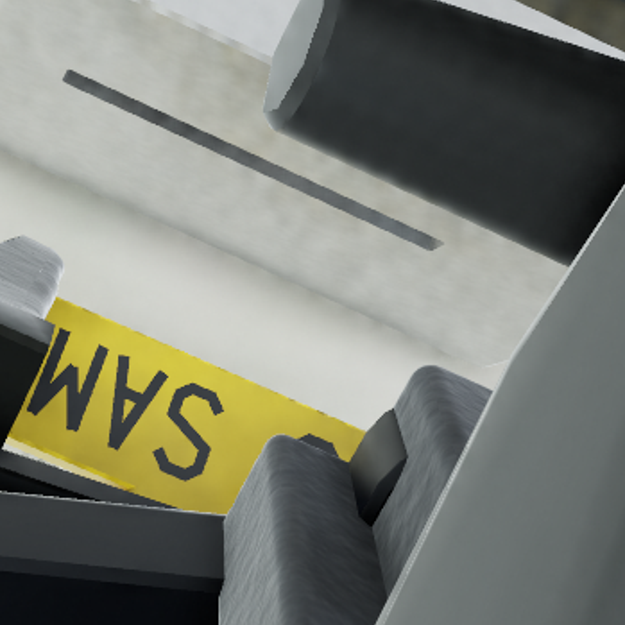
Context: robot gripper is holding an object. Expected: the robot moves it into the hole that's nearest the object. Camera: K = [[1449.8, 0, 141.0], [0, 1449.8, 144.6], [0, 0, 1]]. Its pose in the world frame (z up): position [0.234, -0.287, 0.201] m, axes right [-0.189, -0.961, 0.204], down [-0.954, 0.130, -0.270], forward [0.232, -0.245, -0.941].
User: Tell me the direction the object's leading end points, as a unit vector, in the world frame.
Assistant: [0.83, -0.54, -0.12]

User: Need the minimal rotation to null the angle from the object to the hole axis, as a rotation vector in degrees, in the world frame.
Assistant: [-4, -6, 0]

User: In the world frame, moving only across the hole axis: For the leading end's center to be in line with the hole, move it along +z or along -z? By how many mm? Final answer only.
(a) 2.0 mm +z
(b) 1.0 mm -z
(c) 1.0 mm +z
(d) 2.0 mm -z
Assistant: d

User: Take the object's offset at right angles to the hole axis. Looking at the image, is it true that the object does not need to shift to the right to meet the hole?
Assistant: Yes

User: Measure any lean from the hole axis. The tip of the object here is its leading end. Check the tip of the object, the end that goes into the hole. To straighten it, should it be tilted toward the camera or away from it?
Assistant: Toward the camera

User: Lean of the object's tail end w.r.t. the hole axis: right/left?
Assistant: Right

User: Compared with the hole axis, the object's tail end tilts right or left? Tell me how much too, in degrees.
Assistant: Right, 2°

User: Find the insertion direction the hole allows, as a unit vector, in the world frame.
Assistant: [0.83, -0.55, 0.00]

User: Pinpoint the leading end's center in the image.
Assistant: [236, 379]

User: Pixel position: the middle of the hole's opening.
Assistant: [253, 162]

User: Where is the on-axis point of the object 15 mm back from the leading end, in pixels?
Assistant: [195, 501]

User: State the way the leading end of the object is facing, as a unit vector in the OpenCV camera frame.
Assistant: [0.34, -0.83, 0.44]

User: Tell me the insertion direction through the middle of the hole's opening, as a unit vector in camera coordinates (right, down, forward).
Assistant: [0.37, -0.87, 0.33]

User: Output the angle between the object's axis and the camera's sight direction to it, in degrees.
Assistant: 71°

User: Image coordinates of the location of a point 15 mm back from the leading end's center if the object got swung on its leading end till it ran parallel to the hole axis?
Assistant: [190, 502]

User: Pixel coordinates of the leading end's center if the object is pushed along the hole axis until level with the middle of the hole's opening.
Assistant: [311, 182]

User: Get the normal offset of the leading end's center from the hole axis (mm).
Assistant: 7.5 mm
